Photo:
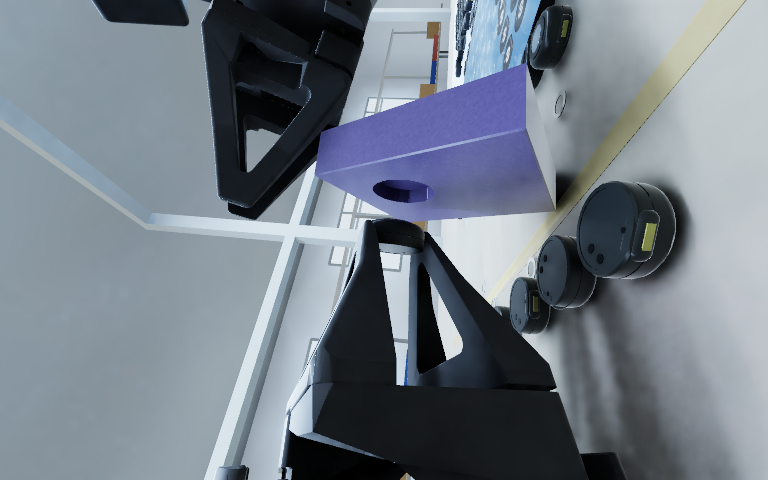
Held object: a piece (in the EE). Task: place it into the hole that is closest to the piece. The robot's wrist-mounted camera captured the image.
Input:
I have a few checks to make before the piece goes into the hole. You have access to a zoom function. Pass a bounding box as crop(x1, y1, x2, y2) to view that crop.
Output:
crop(340, 140, 460, 260)
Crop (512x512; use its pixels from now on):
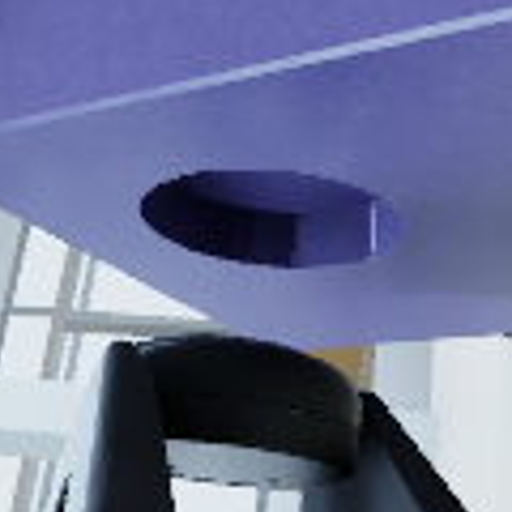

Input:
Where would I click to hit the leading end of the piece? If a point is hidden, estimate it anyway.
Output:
(233, 356)

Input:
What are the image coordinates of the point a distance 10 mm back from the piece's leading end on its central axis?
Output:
(223, 443)

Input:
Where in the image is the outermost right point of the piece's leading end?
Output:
(348, 368)

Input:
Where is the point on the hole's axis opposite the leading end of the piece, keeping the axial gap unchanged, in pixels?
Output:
(258, 365)

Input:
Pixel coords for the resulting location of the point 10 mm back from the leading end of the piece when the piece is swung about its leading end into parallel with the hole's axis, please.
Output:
(224, 443)

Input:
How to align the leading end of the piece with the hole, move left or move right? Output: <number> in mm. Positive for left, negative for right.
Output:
-2.9

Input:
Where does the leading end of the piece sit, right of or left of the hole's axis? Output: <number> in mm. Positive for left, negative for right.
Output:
2.9

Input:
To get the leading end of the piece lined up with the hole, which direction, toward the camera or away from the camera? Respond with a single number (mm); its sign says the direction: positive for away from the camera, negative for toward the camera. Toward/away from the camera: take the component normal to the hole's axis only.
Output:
3.1

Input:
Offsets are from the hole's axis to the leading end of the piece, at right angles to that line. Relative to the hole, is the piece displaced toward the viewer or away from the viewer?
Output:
Toward the viewer
